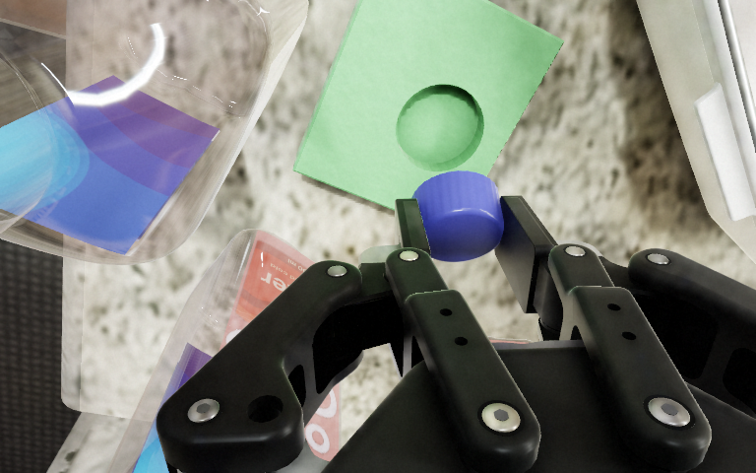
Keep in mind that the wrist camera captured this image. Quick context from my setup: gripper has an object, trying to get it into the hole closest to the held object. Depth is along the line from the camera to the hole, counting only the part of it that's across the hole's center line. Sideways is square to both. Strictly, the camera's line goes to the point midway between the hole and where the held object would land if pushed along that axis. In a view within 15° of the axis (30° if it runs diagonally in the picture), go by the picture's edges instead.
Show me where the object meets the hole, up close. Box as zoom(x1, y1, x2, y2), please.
zoom(300, 50, 560, 310)
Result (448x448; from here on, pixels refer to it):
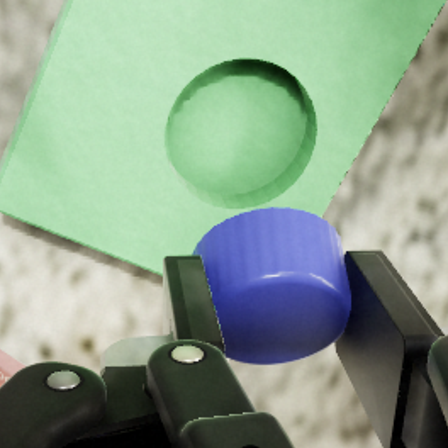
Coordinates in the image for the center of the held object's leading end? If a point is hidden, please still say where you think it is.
[265, 259]
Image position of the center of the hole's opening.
[241, 136]
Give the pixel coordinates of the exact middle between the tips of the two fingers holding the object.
[270, 299]
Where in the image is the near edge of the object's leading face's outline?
[232, 216]
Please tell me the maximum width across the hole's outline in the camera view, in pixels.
157 px
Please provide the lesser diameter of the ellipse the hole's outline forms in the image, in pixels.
145 px
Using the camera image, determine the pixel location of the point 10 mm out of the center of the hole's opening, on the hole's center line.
[249, 149]
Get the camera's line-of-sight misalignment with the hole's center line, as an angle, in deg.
19 degrees
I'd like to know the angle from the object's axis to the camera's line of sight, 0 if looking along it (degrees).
50 degrees
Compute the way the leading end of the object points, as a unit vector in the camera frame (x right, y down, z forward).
[-0.03, -0.80, 0.59]
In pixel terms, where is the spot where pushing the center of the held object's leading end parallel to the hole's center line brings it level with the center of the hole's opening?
[240, 207]
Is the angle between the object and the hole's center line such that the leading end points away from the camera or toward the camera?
toward
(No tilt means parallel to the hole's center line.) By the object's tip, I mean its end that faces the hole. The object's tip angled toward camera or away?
toward
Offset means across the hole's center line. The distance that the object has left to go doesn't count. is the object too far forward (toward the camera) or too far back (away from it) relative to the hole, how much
too far back, 15 mm
